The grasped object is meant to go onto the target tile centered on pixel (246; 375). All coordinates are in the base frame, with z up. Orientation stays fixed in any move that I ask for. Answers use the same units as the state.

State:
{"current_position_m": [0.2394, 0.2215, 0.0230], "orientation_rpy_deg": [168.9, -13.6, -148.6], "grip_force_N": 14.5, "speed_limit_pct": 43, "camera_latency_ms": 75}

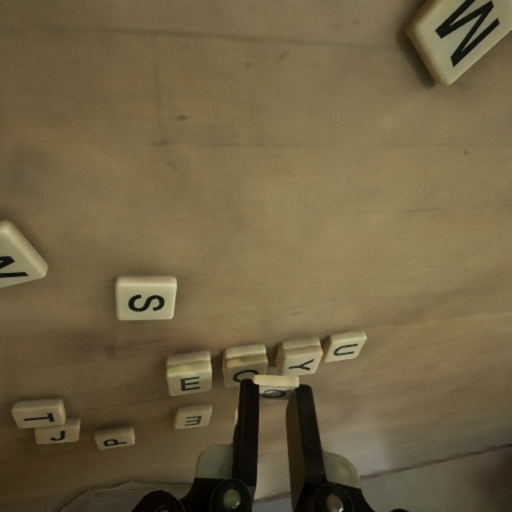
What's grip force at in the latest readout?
14.5 N
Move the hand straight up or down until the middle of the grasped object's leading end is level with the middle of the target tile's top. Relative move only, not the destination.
[0.0000, 0.0000, -0.0093]
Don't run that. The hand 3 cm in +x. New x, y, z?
[0.2694, 0.2215, 0.0230]
